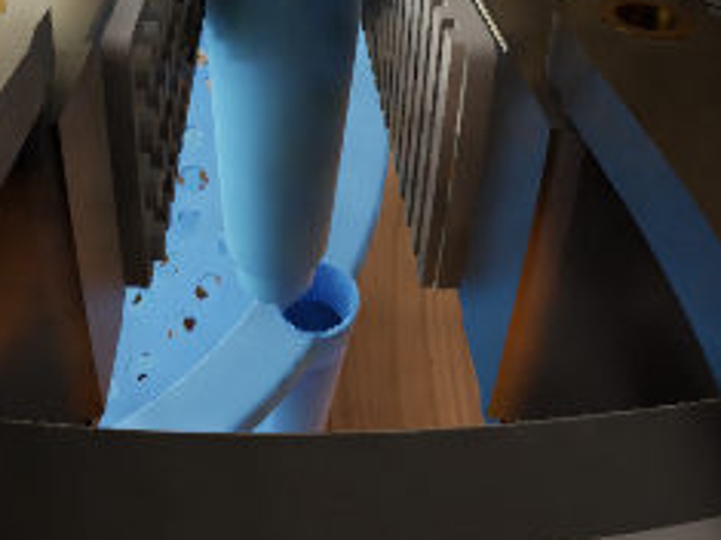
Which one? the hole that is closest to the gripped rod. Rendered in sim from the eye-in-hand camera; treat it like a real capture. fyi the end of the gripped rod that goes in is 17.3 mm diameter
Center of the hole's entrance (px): [315, 297]
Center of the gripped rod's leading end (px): [276, 270]
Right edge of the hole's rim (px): [353, 299]
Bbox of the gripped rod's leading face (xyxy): [237, 236, 314, 306]
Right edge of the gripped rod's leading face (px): [314, 273]
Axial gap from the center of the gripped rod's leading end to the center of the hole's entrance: 2.92 cm
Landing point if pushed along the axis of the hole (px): [275, 315]

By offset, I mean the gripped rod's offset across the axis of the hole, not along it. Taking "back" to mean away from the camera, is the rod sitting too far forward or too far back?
too far forward

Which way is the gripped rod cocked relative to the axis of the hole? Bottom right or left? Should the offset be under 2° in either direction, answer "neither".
neither

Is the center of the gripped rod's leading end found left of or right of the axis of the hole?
Left

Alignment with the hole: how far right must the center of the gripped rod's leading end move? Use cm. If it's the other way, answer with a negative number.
0.98
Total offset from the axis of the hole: 1.15 cm
